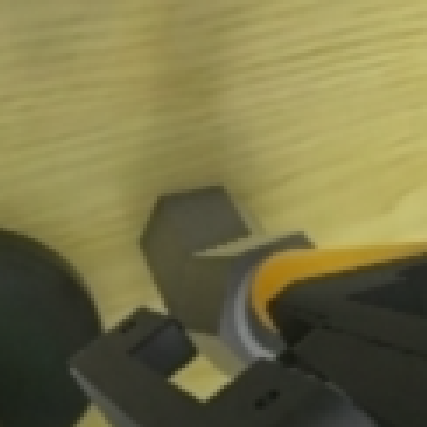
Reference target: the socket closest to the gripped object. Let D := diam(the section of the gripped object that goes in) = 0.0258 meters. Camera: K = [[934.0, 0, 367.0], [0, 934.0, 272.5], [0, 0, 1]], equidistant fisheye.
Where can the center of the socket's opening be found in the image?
(287, 309)
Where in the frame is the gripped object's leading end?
(286, 292)
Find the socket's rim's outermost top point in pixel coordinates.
(291, 263)
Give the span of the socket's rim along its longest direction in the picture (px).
93
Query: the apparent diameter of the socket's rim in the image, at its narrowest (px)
83
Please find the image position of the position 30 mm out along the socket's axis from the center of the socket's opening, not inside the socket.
(336, 314)
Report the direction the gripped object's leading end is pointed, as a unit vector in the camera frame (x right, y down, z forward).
[-0.53, -0.02, 0.85]
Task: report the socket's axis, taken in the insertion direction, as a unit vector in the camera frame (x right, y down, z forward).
[-0.53, -0.01, 0.85]
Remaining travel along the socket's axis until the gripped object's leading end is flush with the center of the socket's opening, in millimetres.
11.0 mm
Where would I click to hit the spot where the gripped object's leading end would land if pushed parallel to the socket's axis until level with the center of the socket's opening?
(270, 291)
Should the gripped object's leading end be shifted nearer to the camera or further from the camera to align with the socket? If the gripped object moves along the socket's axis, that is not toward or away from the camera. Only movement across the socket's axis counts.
further
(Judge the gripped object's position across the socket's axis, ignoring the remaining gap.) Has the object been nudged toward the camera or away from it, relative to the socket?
Toward it
